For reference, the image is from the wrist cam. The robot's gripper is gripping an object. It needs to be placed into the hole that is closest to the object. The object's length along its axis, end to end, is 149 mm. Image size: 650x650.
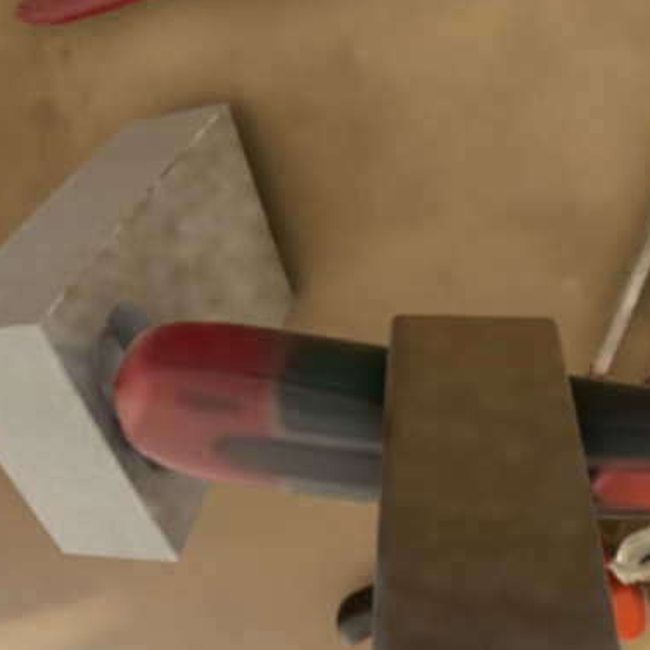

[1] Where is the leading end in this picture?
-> (133, 390)
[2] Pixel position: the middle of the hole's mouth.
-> (145, 389)
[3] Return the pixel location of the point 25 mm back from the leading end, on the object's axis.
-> (265, 410)
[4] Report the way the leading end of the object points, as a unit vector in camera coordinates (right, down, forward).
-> [-0.99, -0.10, 0.02]
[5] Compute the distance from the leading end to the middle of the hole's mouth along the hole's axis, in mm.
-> 3 mm
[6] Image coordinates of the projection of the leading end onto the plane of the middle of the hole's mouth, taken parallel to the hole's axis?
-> (122, 390)
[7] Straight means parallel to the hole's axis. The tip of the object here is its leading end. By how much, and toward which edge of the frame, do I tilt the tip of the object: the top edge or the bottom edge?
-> 11° toward the bottom edge
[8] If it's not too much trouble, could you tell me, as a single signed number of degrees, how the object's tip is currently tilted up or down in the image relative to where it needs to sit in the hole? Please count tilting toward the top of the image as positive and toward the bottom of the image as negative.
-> +11°
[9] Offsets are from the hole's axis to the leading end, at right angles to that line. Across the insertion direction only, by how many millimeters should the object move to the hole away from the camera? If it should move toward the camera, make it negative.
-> +8 mm
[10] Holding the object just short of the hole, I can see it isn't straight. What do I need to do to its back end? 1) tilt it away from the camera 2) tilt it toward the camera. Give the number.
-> 2
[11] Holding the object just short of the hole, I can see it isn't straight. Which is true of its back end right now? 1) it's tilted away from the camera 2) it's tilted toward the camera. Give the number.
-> 1
